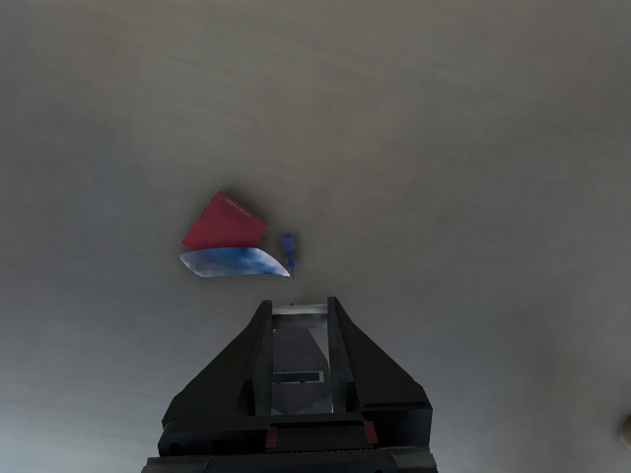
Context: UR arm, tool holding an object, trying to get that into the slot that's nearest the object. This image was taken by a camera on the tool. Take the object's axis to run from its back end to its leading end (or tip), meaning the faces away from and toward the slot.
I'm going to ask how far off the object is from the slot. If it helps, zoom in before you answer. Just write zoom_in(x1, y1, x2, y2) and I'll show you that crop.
zoom_in(220, 290, 350, 420)
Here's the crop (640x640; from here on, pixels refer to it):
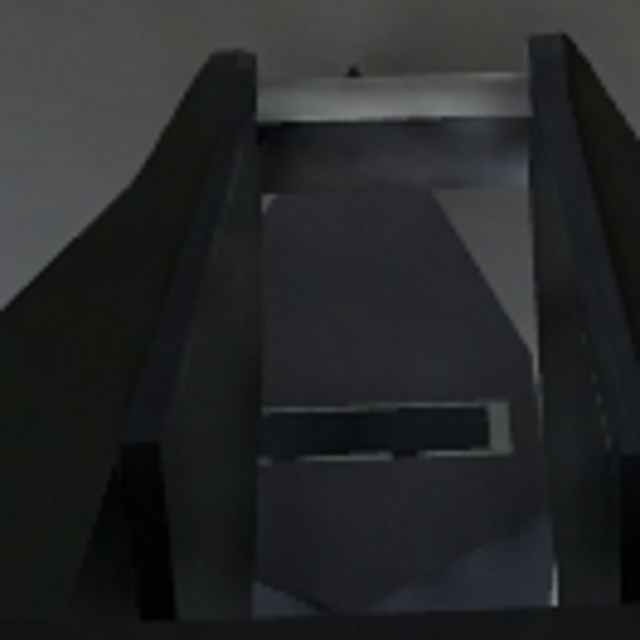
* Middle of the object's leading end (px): [401, 168]
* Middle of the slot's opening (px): [352, 432]
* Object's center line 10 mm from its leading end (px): [400, 104]
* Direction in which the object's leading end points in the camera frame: [-0.01, 0.82, 0.57]
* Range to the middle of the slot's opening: 20.6 cm
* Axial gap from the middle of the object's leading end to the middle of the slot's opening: 32 mm
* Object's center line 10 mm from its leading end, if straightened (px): [401, 90]
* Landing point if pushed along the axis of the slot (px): [403, 400]
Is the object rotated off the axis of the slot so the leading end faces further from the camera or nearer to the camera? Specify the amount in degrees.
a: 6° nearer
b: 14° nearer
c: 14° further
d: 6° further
c
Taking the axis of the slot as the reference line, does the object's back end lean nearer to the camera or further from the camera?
Nearer
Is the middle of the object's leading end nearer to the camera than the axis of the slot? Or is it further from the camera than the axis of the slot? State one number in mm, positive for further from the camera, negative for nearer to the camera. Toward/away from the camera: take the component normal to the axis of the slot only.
5
